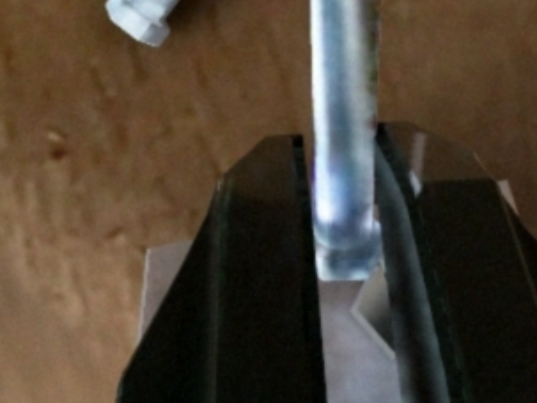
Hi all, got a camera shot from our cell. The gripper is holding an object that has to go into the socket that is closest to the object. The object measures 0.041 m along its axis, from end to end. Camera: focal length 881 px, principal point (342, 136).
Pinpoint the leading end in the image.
(342, 254)

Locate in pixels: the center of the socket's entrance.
(417, 298)

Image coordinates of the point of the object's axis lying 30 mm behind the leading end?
(346, 54)

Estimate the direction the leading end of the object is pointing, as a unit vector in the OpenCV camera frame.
[-0.02, 0.82, 0.57]

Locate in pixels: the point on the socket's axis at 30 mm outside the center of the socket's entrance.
(383, 150)

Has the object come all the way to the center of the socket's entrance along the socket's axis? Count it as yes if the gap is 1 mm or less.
no

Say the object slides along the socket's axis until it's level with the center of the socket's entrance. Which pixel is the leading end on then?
(358, 308)

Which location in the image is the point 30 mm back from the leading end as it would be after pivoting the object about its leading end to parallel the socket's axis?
(289, 84)

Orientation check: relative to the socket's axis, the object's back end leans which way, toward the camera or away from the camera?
away

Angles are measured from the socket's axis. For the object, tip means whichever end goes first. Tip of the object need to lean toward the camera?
No

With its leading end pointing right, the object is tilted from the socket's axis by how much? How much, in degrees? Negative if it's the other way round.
-13.2

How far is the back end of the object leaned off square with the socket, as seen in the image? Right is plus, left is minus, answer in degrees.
13.2°
